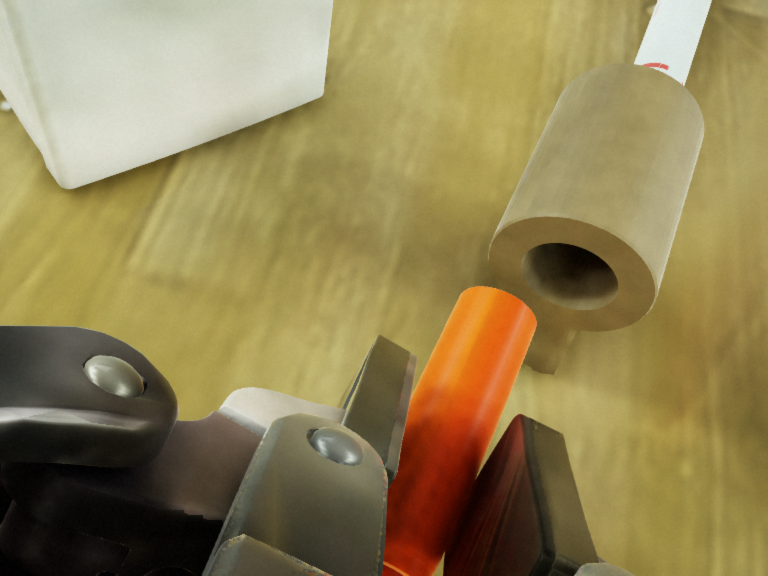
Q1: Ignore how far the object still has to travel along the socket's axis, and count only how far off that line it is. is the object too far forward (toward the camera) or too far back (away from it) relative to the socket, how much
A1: too far back, 2.1 mm
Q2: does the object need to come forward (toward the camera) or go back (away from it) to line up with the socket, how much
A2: forward, 2.1 mm
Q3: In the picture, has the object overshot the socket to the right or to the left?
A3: It has overshot to the left.
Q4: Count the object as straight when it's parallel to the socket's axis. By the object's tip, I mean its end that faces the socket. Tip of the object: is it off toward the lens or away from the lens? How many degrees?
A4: Toward the lens, 3.5°
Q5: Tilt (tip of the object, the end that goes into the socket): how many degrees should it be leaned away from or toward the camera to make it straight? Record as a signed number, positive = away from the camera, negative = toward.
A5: 3.5°
